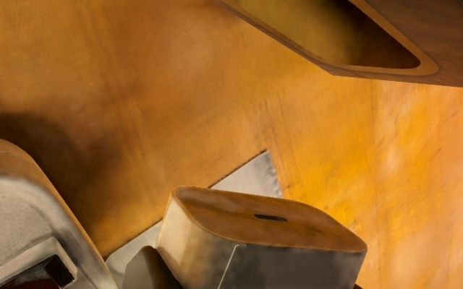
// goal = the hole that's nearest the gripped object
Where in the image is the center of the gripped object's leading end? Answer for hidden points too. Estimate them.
[271, 217]
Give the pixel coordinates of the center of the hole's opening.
[328, 32]
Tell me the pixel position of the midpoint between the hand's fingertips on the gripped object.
[225, 260]
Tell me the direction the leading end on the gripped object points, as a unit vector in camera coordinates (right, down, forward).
[0.29, -0.94, -0.20]
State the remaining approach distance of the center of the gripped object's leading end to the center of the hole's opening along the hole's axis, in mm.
44.4 mm
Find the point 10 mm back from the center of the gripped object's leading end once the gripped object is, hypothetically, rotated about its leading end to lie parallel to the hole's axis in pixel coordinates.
[257, 262]
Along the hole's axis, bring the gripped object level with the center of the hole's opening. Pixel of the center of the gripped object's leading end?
[331, 21]
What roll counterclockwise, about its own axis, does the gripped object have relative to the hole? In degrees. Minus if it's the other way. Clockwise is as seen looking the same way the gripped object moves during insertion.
14
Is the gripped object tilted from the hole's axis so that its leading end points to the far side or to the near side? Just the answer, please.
near side
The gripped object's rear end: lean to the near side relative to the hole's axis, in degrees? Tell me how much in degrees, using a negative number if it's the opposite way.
-14
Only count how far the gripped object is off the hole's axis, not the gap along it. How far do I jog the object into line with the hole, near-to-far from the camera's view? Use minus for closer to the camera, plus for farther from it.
+8.1 mm
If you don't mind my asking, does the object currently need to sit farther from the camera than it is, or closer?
farther
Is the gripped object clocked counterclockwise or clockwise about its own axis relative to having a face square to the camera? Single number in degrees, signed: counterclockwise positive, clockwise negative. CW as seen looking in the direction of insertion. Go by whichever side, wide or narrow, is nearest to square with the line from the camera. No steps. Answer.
-36
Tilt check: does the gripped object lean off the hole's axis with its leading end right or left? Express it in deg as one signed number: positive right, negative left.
1
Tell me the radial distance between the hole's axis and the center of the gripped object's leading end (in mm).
8.1
